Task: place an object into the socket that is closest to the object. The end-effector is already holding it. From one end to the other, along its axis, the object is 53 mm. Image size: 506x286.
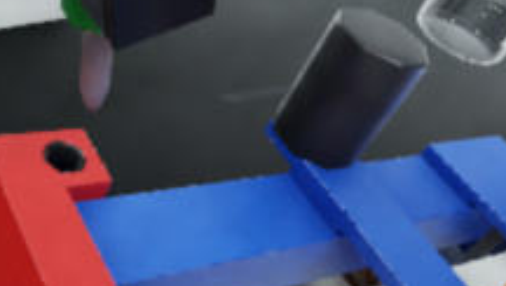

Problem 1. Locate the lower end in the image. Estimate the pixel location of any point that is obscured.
(92, 105)
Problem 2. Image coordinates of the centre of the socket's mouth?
(65, 156)
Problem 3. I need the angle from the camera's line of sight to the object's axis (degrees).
47.0
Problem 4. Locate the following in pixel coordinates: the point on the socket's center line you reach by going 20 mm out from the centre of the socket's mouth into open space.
(92, 84)
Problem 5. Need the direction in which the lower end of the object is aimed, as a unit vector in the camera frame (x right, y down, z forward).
[-0.09, 0.70, 0.71]
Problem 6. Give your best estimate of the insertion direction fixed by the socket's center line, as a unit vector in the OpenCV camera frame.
[-0.32, 0.72, 0.62]
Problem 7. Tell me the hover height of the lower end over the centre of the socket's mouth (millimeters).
8.4
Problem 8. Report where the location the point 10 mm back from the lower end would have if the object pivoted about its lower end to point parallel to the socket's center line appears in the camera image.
(107, 69)
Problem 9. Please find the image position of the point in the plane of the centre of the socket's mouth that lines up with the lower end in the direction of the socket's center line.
(81, 134)
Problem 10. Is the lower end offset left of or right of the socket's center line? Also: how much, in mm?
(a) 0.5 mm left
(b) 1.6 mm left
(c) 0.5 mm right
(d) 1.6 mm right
d
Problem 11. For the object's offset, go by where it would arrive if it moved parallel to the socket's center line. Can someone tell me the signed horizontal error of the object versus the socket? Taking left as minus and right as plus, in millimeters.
+1.6 mm
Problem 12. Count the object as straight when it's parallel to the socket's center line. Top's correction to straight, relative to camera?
7.1° away from the camera.
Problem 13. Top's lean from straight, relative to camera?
7.1° toward the camera.
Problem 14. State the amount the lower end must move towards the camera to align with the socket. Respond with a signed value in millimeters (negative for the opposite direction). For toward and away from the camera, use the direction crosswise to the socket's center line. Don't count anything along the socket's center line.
8.9
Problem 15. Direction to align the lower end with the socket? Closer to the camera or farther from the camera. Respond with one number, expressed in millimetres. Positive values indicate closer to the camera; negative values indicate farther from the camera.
8.9
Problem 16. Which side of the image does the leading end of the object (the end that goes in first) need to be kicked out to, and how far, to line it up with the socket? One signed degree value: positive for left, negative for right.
12.2°
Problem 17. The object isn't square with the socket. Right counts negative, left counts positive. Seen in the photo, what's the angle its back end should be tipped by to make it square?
-12.2°
